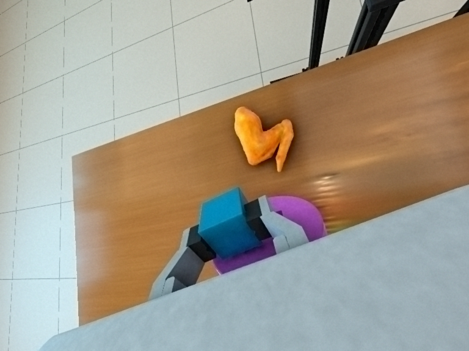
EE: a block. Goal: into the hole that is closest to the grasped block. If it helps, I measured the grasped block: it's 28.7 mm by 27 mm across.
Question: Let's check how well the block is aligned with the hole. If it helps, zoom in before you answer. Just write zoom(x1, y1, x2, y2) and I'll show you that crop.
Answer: zoom(160, 140, 340, 320)
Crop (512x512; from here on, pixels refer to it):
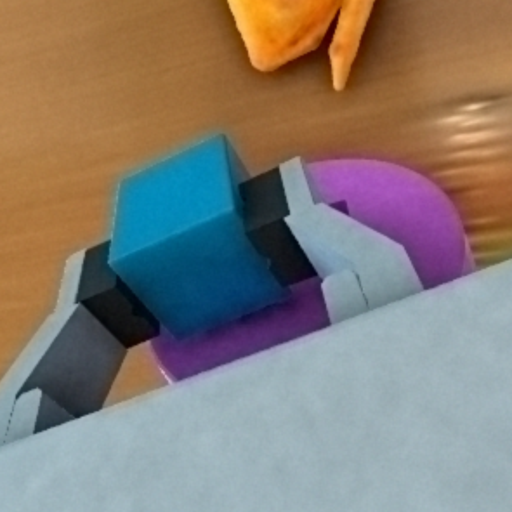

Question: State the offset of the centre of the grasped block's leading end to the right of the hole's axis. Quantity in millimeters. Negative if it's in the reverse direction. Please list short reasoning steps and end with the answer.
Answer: Leading end at [228, 273], hole at [290, 253]
Gap along the axis ≈ 5.0 mm
Pushed straight in, it lands at [237, 288]
Its miss has a component of 63.4 px to the left
Scale that way ≈ 4.08 px/mm
Offset = 63.4 / 4.08 = 15.5 mm
Answer: -15.5

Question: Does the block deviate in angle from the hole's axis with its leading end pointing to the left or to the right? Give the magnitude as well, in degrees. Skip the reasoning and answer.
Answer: 6 degrees right

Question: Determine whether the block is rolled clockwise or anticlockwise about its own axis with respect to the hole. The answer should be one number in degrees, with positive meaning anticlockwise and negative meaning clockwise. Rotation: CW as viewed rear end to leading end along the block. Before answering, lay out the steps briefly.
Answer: Across its leading end, its midline runs from [176, 295] to [283, 250]
Matched to the hole, that would run from [176, 290] to [284, 255]
So it's rolled about 6° anticlockwise
Answer: 6

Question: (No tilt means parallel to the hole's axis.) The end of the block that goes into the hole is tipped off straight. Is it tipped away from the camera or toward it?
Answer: away

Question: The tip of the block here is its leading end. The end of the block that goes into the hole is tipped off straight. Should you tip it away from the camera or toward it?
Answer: toward

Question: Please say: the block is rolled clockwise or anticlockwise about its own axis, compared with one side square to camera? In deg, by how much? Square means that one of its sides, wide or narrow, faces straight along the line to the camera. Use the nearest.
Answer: 22 degrees clockwise
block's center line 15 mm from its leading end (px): [199, 233]
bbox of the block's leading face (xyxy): [176, 212, 294, 344]
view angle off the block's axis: 47 degrees
